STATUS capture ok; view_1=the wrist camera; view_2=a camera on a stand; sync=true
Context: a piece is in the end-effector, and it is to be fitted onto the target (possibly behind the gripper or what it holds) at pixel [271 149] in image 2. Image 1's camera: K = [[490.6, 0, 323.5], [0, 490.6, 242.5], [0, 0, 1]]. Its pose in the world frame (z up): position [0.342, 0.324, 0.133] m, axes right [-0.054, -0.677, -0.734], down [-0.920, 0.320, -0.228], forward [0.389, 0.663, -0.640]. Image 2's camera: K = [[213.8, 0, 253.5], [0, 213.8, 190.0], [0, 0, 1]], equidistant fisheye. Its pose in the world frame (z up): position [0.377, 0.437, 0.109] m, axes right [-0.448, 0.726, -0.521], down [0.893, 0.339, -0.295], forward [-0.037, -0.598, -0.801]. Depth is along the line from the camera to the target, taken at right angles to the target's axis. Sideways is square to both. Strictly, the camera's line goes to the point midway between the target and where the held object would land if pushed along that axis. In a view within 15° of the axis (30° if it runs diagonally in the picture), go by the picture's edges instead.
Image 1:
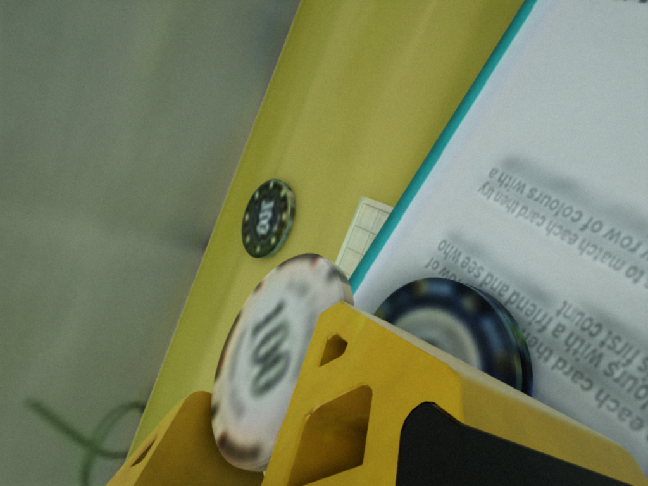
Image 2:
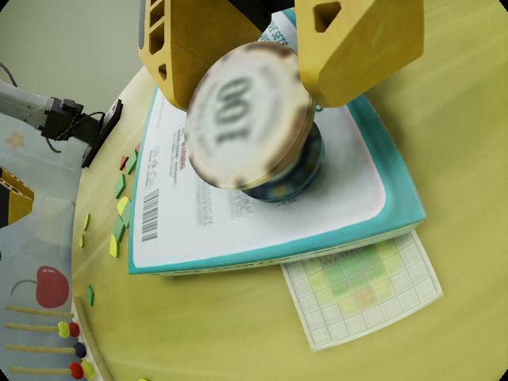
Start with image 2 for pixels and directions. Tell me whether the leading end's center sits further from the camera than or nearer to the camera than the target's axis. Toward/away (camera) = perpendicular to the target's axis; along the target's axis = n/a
nearer

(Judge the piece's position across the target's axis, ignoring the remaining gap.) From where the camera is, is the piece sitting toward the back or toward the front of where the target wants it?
front

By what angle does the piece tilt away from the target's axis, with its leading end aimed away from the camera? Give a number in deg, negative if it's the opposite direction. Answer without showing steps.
8

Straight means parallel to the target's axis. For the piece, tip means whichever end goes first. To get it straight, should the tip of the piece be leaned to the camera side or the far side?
Lean it 8° to the camera side.

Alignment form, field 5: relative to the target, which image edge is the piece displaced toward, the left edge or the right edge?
Right edge

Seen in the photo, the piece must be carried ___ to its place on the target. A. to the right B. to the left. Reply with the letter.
B

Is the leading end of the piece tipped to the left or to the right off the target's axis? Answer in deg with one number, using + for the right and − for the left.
12

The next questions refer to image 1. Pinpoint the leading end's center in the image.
(283, 356)

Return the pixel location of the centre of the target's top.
(424, 369)

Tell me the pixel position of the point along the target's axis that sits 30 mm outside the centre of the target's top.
(320, 358)

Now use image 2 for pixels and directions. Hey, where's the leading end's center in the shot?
(241, 111)

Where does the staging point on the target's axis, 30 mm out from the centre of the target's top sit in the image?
(223, 104)

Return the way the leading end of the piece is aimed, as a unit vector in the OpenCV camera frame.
[0.58, 0.05, 0.81]

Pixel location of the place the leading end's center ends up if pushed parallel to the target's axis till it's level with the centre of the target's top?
(289, 160)

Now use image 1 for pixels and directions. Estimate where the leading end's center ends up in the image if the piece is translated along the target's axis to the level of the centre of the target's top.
(389, 367)

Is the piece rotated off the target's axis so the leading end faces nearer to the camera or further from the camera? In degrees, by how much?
6 degrees nearer

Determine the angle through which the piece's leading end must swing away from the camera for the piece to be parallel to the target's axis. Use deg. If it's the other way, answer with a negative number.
6

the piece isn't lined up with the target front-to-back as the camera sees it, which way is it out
back, away from the camera

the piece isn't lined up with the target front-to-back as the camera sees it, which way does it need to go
forward, toward the camera
